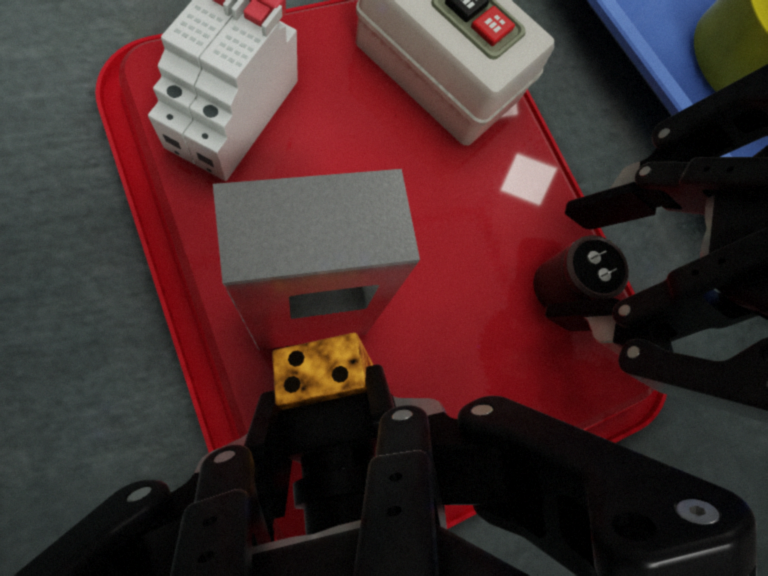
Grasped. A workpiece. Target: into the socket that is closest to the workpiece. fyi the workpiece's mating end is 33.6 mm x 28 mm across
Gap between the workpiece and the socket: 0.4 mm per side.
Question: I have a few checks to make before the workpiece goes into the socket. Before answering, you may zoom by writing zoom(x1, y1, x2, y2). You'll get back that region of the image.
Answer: zoom(170, 260, 480, 570)
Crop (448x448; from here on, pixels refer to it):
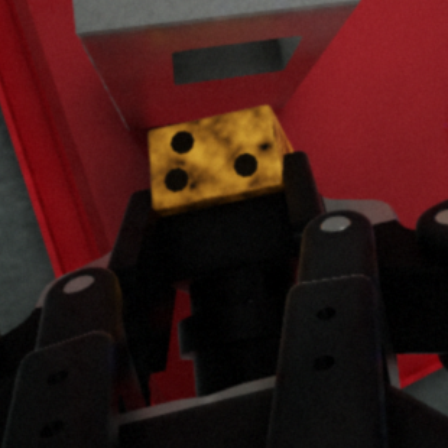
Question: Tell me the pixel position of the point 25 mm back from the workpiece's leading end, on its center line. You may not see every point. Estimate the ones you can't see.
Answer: [238, 244]
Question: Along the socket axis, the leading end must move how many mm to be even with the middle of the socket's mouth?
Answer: 17 mm
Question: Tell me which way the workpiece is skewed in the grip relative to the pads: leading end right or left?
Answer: right
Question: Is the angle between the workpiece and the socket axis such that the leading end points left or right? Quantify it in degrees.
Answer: 1° right
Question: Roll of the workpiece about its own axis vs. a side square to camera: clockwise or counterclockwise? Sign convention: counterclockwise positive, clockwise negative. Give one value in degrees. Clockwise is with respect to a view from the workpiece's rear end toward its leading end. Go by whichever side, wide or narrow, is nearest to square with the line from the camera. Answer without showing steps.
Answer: 12
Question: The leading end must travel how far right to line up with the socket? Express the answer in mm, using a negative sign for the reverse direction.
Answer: 5
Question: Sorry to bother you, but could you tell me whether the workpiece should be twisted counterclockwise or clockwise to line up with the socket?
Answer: Clockwise
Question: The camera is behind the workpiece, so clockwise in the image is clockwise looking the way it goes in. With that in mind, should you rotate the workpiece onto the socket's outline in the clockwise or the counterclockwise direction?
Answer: Rotate it in the clockwise direction.
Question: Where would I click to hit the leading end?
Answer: [226, 140]
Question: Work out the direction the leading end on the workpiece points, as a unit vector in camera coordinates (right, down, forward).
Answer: [-0.17, -0.87, 0.47]
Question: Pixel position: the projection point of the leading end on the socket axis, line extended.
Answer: [245, 134]
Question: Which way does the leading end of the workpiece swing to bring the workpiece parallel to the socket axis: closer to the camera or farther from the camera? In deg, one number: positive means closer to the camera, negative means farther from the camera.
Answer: 14
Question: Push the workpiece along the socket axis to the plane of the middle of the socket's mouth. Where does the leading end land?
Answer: [215, 69]
